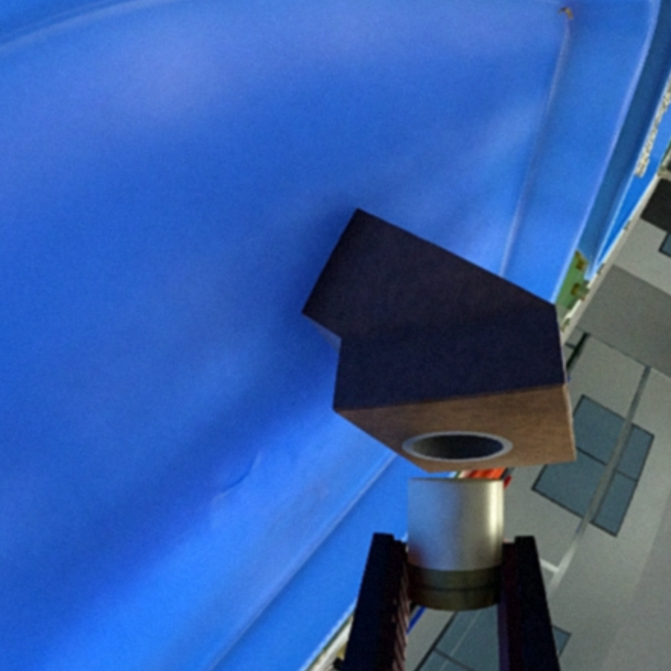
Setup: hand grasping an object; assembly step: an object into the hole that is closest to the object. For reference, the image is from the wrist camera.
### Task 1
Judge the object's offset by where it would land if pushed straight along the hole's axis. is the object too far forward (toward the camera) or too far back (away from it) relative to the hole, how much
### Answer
too far forward, 5.8 mm
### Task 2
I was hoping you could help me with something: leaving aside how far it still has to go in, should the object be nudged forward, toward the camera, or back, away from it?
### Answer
back
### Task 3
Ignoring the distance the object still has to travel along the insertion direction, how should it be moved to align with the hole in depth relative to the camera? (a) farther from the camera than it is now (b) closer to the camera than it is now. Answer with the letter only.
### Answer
a
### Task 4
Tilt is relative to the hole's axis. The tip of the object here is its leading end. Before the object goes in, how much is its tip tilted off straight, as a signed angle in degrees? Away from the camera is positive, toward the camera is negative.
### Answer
-13.6°
